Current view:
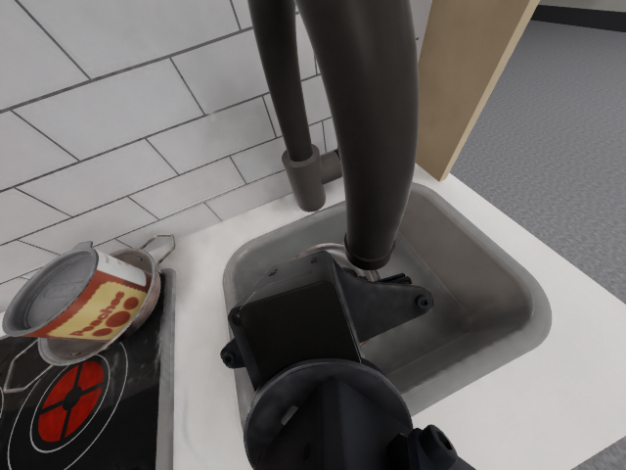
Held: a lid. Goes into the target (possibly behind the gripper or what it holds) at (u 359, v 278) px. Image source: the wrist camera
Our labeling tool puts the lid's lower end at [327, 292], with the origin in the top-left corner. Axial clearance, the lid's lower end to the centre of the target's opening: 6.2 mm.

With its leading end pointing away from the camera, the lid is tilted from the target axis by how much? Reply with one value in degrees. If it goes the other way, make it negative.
6
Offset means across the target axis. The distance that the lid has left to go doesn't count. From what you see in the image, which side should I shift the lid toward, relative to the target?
The right
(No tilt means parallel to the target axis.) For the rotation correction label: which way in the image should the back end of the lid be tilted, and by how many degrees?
Right, 5°
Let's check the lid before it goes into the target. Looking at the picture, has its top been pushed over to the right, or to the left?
Left
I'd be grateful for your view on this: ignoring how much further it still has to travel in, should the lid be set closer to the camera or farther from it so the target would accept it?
farther
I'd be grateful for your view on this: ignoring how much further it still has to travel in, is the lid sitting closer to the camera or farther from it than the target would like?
closer
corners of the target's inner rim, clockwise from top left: [228, 256], [408, 178], [557, 311], [264, 469]
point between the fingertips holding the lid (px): [322, 283]
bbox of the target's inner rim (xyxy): [228, 178, 557, 469]
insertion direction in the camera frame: [0.16, 0.54, 0.83]
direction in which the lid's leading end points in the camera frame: [0.25, 0.44, 0.87]
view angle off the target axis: 20°
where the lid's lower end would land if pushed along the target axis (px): [327, 294]
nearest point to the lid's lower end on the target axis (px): [359, 275]
